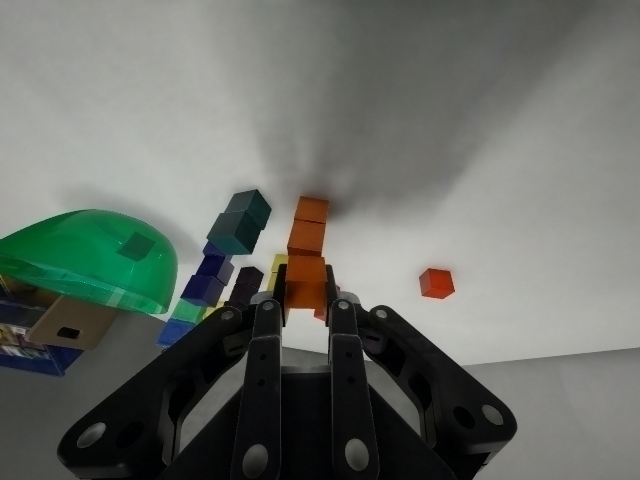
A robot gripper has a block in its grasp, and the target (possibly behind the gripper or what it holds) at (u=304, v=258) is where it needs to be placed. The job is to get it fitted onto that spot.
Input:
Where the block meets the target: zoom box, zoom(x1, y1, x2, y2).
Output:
zoom(250, 220, 350, 320)
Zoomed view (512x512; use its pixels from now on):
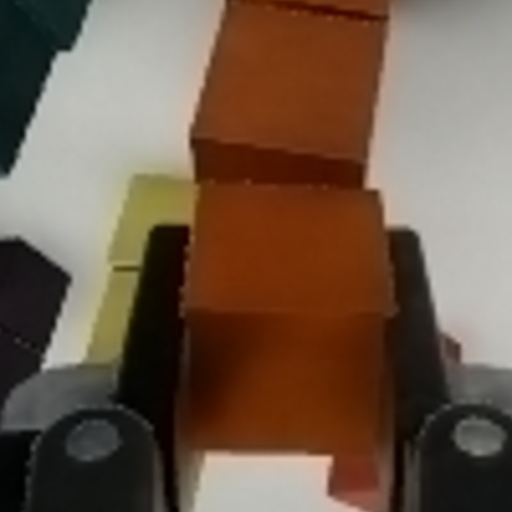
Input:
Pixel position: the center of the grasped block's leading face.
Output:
x=285, y=253
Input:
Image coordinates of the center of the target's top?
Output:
x=277, y=195
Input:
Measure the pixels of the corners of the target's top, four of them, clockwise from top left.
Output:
x=185, y=135, x=368, y=162, x=358, y=247, x=198, y=223
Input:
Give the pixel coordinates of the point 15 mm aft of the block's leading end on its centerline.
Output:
x=284, y=328
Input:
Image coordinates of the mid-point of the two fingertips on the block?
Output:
x=284, y=279
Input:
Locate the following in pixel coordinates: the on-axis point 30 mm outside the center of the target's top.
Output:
x=236, y=389
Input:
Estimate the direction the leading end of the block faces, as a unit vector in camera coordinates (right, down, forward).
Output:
[-0.05, -0.53, 0.85]
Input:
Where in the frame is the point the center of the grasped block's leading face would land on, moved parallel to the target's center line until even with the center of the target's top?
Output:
x=296, y=197
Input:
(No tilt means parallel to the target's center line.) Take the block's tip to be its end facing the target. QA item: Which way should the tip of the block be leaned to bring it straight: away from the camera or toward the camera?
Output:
The tip should be leaned 24° toward the camera.
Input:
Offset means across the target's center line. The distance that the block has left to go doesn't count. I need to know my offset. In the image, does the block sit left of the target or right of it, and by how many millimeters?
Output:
Right of it, 2.9 mm
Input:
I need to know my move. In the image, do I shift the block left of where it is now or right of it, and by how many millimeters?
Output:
Left of it, 2.9 mm
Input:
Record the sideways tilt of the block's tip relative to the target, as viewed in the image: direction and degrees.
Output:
Left, 7°
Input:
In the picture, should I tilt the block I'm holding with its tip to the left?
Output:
No
